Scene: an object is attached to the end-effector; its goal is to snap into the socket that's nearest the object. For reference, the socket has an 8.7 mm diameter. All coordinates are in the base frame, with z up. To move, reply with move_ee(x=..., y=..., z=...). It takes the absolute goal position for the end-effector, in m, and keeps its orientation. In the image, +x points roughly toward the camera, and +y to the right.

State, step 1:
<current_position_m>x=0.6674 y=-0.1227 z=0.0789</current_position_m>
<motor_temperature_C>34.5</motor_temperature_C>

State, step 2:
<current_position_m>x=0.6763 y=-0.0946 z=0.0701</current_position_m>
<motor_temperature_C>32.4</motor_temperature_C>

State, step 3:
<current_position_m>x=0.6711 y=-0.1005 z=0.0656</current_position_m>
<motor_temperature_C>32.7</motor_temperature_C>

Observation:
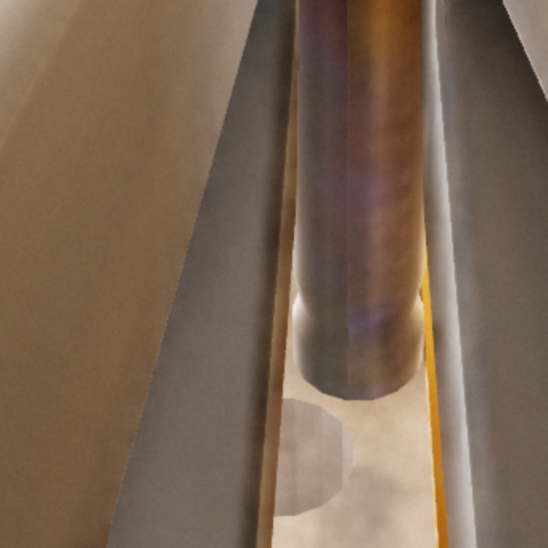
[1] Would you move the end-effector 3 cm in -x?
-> move_ee(x=0.6411, y=-0.1005, z=0.0656)
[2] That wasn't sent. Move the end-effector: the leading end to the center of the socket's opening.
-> move_ee(x=0.6739, y=-0.1052, z=0.0603)
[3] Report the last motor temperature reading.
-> 32.7 C
